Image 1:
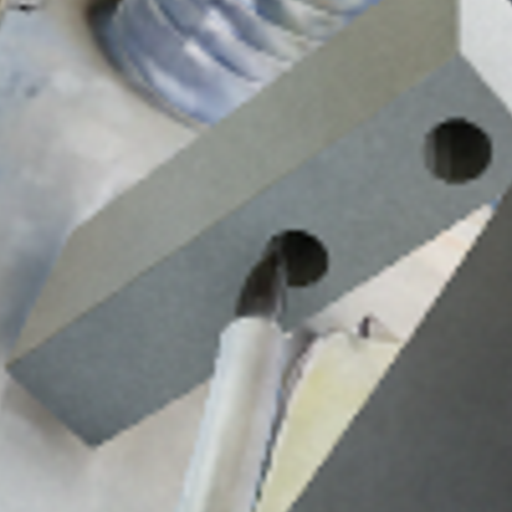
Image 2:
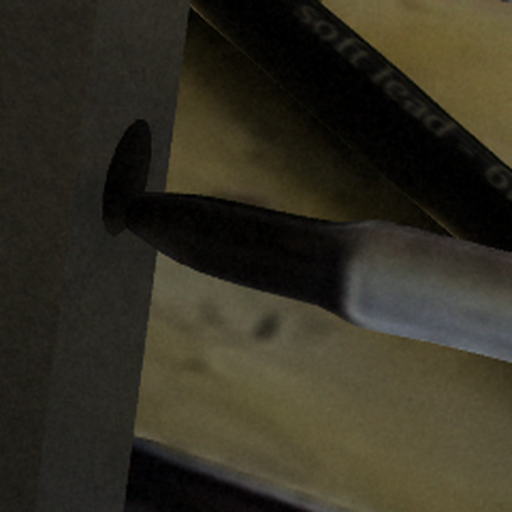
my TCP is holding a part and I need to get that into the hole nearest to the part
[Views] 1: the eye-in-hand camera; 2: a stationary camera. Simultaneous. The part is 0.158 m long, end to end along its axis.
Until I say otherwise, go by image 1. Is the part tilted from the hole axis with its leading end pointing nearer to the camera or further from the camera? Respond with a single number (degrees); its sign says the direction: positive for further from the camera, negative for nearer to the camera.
1
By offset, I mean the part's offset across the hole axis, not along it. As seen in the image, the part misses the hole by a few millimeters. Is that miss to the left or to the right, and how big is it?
To the left, 3 mm
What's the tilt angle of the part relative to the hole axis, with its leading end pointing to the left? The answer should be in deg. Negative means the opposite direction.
0
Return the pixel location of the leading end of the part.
(274, 260)
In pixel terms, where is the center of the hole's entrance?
(295, 259)
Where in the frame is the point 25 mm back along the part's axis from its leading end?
(250, 353)
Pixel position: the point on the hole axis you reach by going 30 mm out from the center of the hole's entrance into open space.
(269, 374)
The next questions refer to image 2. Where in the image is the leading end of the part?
(129, 210)
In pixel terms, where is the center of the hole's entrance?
(126, 178)
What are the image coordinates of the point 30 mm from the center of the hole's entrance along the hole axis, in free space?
(430, 261)
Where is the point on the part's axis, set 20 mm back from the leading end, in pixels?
(331, 265)
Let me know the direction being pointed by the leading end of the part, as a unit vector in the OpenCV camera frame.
[-0.92, -0.26, 0.30]
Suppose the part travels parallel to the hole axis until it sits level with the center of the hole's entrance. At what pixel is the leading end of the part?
(113, 205)
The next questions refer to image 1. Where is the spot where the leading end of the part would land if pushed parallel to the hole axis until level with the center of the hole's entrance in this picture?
(276, 254)
